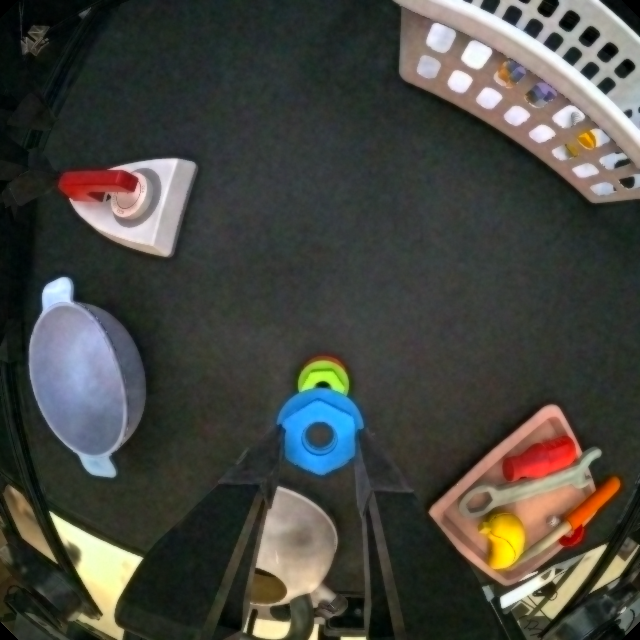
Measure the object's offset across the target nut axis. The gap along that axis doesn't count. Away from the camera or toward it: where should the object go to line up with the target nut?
Away from it

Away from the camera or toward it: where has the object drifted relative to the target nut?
Toward it

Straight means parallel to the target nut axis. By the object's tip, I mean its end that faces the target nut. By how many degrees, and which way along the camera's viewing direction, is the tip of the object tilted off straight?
11.1° away from the camera
